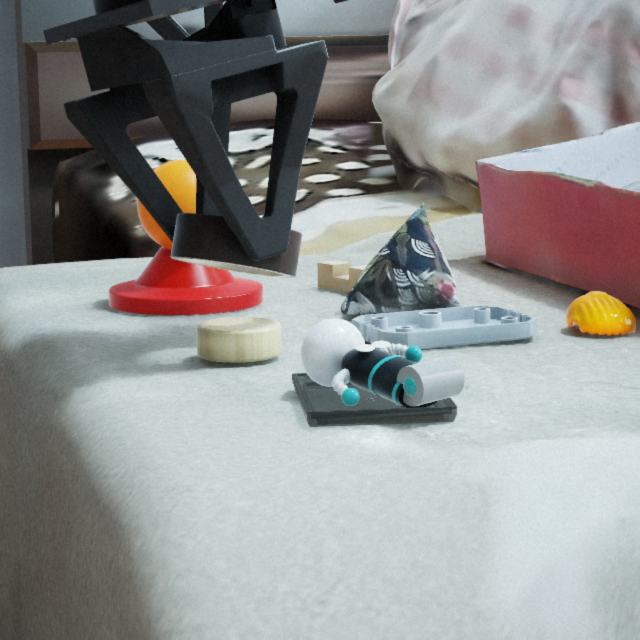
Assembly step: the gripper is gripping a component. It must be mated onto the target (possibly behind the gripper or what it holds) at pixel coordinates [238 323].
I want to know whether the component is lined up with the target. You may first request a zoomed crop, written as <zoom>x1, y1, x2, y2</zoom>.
<zoom>130, 160, 350, 380</zoom>
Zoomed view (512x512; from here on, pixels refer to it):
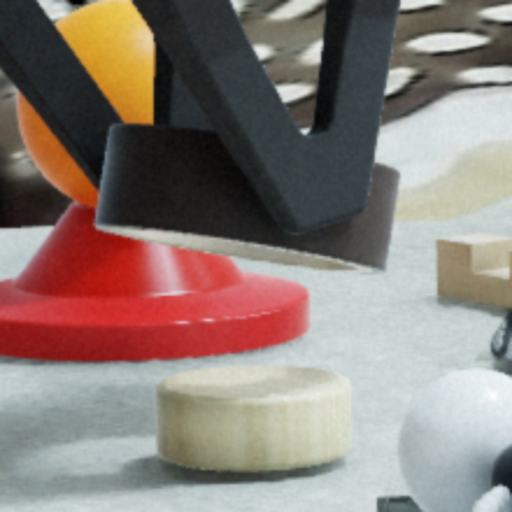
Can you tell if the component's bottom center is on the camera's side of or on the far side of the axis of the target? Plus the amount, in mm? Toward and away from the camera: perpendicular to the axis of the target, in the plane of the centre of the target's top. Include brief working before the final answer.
Bottom at [239, 250], target at [253, 381]
Gap along the axis ≈ 20.4 mm
Pushed straight on, it lands at [242, 372]
Its miss has a component of 9.2 px away from the camera
Scale that way ≈ 1.06 px/mm
Offset = 9.2 / 1.06 = 8.7 mm
Answer: far side, 8.7 mm
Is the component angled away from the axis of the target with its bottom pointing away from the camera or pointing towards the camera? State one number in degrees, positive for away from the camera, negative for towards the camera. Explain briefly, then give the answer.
If it were straight, the component would be seen about 82° from end-on
It's seen about 93° from end-on
Its top leans 93 - 82 = 11° away from the camera, so its bottom points towards the camera
Answer: -11
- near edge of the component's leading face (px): [245, 242]
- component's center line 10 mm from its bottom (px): [249, 191]
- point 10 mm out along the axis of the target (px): [251, 321]
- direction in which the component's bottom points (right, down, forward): [-0.15, 0.99, -0.04]
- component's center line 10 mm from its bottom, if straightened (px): [238, 190]
